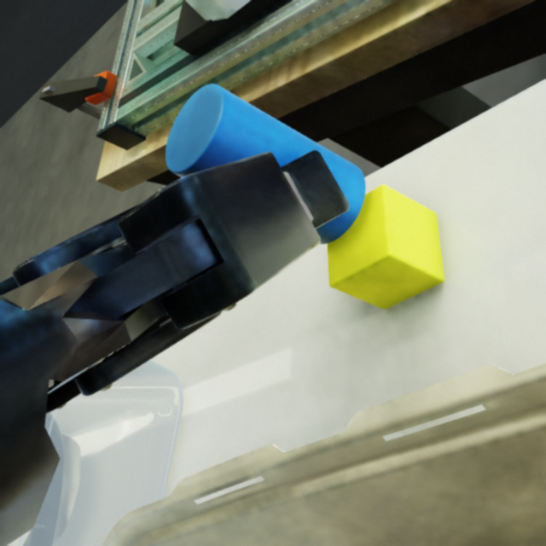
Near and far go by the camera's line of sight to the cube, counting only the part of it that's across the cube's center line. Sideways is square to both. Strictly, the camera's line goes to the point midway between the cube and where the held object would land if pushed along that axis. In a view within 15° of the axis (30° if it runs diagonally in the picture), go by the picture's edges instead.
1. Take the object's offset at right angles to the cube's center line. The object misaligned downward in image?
No

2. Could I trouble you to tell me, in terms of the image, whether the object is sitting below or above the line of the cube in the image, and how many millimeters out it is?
Above, 6.3 mm

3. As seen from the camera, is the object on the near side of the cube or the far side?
far

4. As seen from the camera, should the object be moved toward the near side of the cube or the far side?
near

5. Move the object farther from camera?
No
